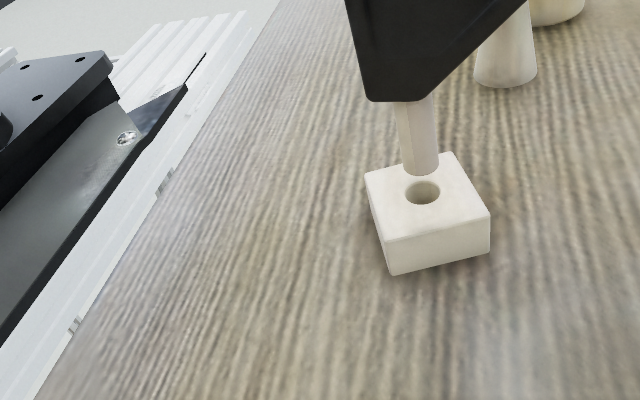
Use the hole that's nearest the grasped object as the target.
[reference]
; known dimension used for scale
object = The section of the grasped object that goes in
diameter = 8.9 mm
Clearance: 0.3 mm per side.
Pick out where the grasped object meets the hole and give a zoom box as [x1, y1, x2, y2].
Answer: [320, 70, 530, 280]
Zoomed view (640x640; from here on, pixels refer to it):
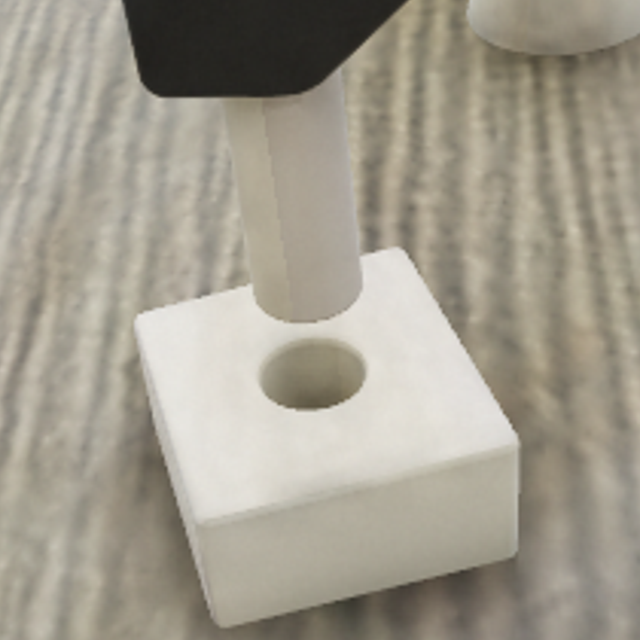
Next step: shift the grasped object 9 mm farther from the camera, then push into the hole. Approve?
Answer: Yes. It's already straight, so go ahead.
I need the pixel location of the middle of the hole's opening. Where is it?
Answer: [311, 370]
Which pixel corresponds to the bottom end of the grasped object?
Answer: [308, 293]
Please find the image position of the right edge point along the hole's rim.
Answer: [365, 365]
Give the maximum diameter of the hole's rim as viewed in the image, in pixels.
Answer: 108
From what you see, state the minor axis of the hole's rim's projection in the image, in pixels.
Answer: 70
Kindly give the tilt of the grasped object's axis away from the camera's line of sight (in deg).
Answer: 52
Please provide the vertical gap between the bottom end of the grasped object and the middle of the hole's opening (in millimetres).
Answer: 16
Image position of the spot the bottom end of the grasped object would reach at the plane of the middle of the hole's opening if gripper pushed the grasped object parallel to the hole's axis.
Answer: [323, 436]
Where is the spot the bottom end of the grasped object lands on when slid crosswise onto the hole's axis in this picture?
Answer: [296, 229]
